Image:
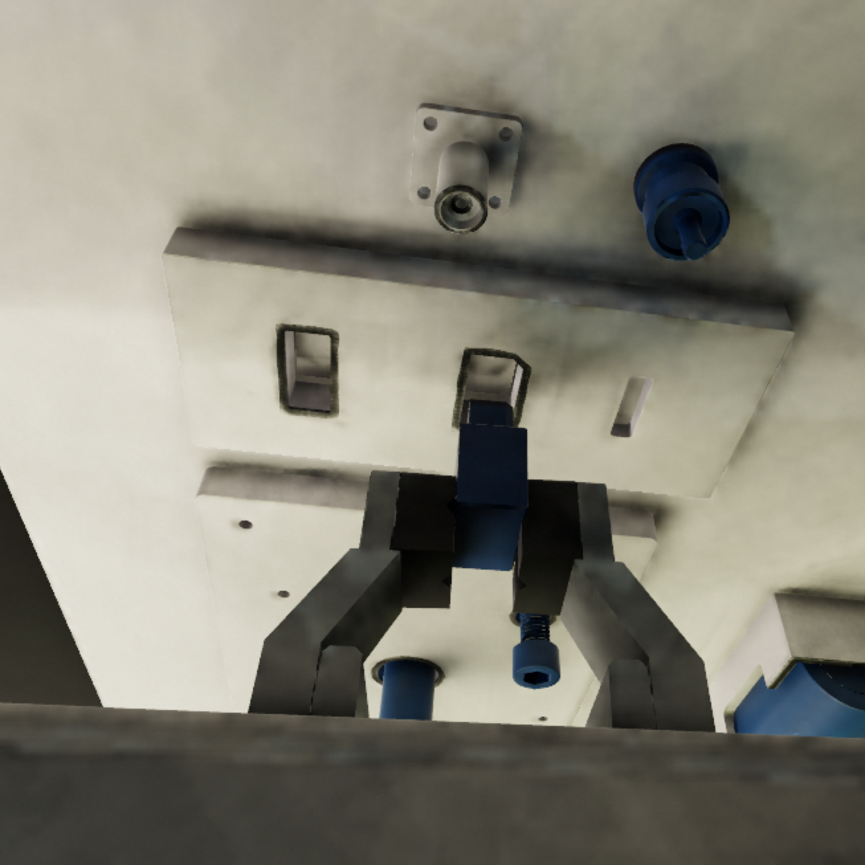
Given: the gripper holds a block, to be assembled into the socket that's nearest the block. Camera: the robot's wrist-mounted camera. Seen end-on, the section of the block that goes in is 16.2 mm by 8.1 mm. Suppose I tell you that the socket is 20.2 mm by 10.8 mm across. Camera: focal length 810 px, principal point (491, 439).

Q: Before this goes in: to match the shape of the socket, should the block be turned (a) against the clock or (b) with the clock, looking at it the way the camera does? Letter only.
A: b

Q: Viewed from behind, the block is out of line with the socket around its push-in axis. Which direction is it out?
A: Counterclockwise

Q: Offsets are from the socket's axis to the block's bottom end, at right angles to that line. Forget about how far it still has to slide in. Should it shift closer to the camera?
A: No

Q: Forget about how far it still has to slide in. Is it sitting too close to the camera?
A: Yes

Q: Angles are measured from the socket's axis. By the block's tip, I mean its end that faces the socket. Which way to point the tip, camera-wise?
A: Away from the camera.
